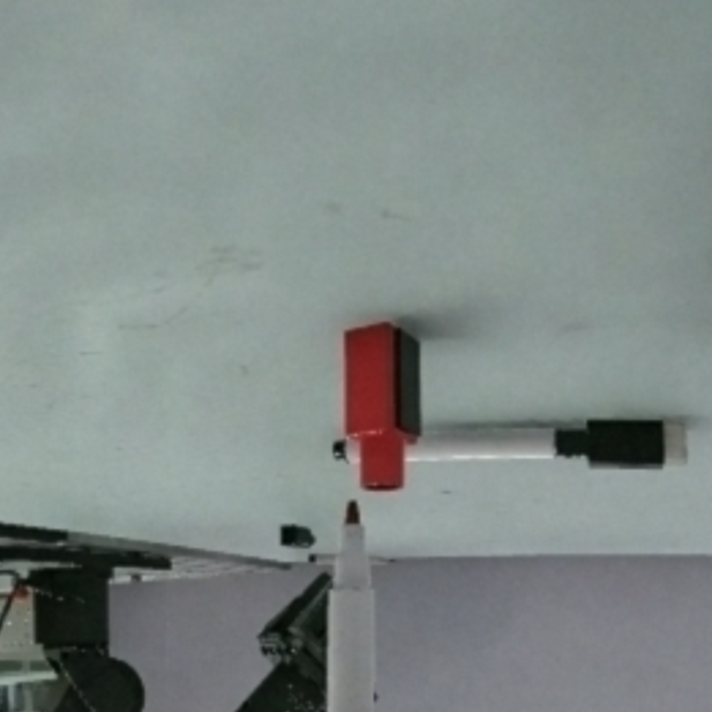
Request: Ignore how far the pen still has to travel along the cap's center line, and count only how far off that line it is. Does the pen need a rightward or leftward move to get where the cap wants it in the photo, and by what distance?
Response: Rightward, 6 mm
